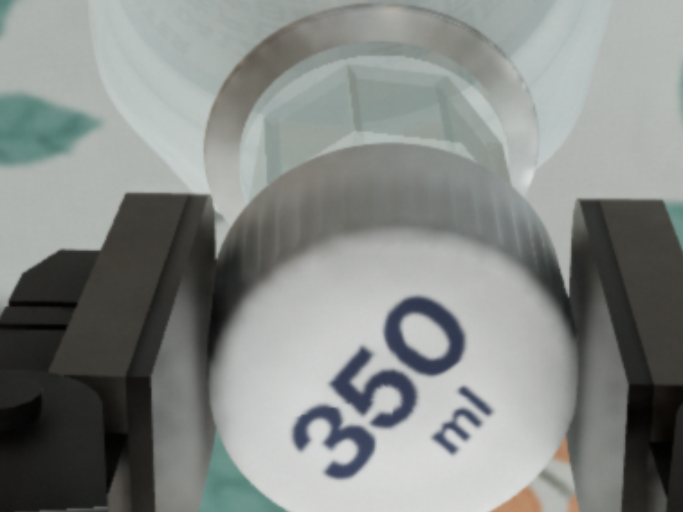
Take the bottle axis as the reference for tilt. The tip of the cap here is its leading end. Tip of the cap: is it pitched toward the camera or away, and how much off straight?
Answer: Away, 7.1°
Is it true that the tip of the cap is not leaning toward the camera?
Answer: Yes
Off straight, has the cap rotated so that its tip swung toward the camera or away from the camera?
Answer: Away from the camera
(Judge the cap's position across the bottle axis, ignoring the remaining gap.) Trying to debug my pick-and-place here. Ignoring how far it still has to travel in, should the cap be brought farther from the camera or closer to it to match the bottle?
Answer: Farther
